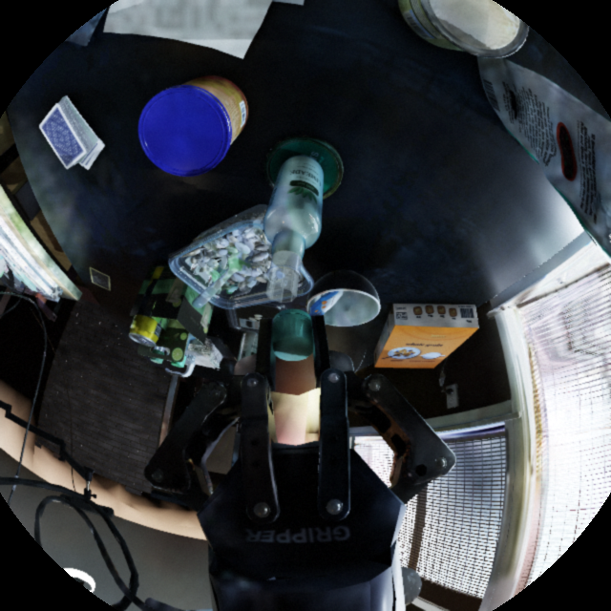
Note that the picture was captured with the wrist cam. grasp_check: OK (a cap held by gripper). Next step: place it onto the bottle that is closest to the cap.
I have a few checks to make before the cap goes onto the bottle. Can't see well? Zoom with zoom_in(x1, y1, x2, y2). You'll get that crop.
zoom_in(210, 260, 330, 380)
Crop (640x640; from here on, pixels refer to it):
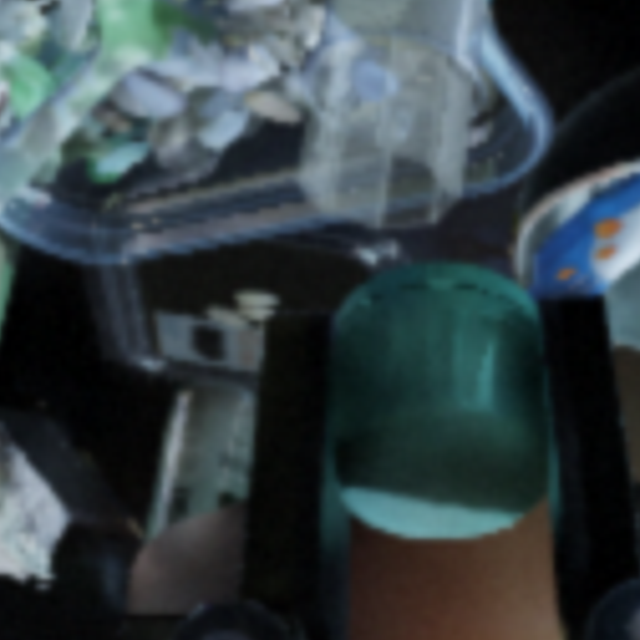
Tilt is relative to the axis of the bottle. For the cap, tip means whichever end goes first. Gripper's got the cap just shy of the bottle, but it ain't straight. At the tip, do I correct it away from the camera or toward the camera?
Toward
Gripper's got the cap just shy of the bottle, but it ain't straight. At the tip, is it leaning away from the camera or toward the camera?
Away
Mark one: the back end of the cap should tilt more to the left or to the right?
left
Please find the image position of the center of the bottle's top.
(377, 188)
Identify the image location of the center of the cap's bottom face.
(438, 335)
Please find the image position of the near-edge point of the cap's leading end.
(447, 260)
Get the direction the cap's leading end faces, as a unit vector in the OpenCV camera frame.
[-0.05, -0.70, 0.71]
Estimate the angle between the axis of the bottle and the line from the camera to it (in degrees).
58°
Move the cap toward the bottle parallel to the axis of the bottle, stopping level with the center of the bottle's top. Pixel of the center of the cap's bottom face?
(454, 198)
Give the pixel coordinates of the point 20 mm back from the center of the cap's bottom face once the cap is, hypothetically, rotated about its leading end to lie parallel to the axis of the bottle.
(420, 495)
